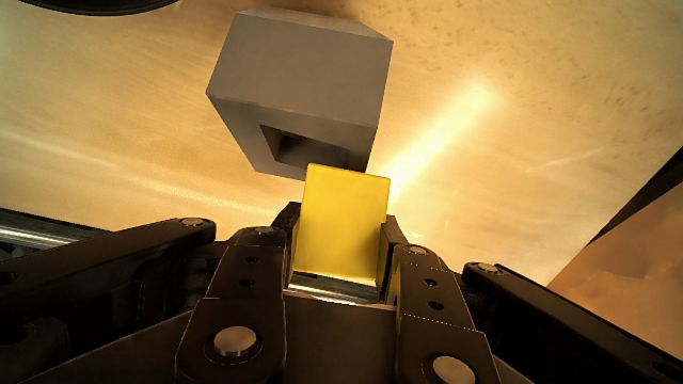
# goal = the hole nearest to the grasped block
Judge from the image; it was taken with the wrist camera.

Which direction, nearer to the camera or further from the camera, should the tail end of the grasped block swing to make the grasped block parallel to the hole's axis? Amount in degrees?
nearer, 8.6°
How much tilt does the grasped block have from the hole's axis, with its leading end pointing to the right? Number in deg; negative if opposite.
-3.8
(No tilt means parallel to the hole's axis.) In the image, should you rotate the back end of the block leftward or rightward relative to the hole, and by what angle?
Leftward, 3.8°
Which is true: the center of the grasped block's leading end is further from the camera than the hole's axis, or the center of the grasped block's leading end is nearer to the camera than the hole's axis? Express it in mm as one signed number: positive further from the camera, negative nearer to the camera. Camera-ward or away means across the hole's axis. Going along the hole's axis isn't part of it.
+2.8
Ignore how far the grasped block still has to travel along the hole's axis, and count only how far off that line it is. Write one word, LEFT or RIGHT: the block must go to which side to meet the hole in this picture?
LEFT
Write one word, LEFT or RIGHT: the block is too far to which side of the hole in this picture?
RIGHT
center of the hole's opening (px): [309, 156]
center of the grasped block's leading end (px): [349, 178]
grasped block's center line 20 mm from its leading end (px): [342, 224]
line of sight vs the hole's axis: 67.7°
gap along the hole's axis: 4.6 mm
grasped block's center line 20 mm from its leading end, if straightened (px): [340, 222]
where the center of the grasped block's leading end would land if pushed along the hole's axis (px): [351, 168]
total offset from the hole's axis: 19.2 mm
